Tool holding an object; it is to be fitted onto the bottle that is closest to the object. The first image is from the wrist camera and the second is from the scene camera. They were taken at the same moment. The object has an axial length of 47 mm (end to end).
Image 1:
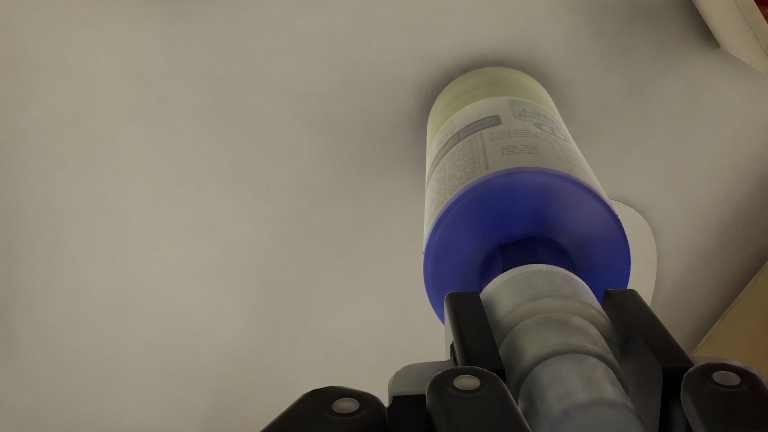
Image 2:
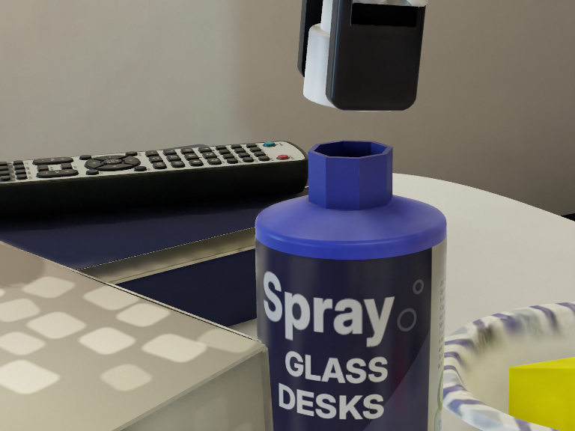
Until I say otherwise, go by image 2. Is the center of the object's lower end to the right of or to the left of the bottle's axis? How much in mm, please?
right, 1.6 mm
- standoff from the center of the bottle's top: 12.6 mm
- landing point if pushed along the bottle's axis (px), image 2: (356, 146)
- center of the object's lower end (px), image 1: (534, 325)
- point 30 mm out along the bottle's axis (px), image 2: (348, 33)
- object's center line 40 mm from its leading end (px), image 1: (579, 425)

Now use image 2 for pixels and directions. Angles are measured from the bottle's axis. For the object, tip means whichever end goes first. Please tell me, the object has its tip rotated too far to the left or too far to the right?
Too far to the left.

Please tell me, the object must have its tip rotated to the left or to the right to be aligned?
To the right.

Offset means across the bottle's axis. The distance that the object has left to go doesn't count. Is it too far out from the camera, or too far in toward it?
Too far out from the camera, 1.9 mm.

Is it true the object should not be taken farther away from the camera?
Yes

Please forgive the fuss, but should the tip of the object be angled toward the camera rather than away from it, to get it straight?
Yes

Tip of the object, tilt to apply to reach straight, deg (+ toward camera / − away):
2°
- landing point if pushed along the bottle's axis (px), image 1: (527, 297)
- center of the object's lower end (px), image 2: (355, 99)
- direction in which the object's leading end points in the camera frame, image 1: [-0.01, -0.28, 0.96]
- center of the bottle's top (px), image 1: (533, 306)
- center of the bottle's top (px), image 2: (350, 148)
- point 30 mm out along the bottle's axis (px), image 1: (551, 380)
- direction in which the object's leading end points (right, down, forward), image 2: [-0.08, 0.95, 0.31]

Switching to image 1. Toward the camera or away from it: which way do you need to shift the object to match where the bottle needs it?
Away

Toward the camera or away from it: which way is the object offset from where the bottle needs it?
Toward
